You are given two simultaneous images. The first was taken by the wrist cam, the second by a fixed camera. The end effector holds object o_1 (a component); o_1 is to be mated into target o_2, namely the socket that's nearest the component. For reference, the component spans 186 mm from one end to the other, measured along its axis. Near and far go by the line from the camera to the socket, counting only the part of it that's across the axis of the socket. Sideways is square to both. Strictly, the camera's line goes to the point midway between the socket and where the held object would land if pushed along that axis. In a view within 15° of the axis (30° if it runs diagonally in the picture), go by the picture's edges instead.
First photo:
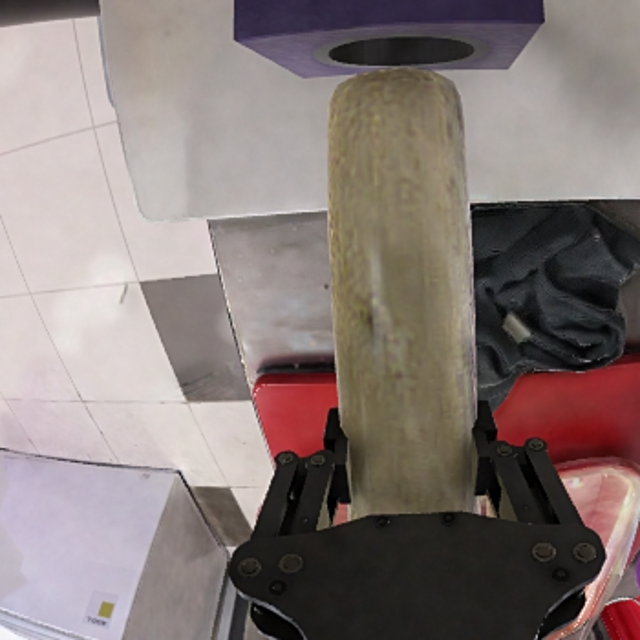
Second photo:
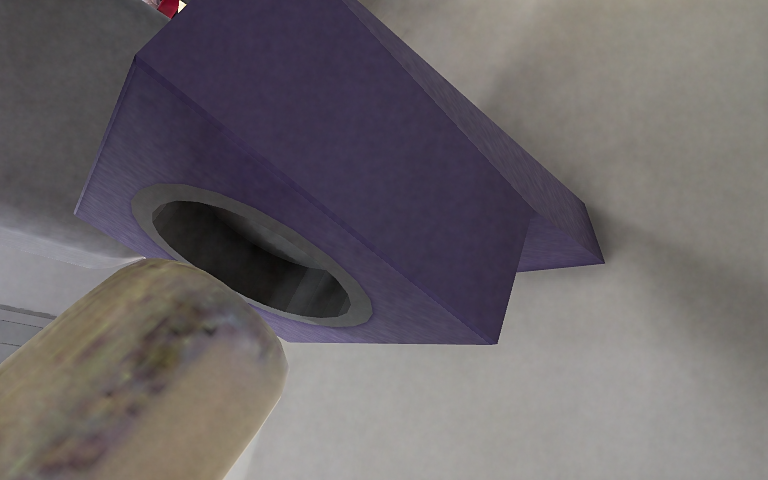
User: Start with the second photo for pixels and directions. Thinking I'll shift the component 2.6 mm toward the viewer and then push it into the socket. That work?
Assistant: No. Tilt the component's back end 12° to the right and 5° away from the viewer, pivoting on its leading end. Then make that move, and slide it straight in.
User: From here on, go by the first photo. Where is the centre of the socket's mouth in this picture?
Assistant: (401, 53)
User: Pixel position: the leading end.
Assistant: (395, 82)
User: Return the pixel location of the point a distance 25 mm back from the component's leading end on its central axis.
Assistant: (397, 152)
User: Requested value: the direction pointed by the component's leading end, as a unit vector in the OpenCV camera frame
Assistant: [-0.04, -1.00, 0.00]
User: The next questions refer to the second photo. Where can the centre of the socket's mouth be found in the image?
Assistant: (250, 267)
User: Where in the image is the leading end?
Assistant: (223, 309)
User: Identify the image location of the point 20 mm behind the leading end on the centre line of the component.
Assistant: (152, 386)
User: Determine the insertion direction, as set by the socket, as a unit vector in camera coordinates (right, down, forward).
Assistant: [0.36, -0.80, 0.47]
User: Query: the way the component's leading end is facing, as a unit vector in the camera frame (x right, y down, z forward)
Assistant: [0.49, -0.66, 0.57]
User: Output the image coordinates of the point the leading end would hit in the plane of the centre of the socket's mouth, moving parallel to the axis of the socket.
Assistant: (247, 270)
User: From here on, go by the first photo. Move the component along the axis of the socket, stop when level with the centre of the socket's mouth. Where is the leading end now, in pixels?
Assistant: (394, 53)
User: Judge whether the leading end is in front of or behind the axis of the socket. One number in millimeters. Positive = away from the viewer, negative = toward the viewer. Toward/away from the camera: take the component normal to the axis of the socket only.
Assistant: 0.6
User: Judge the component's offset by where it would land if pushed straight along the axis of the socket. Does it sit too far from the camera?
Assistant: Yes.
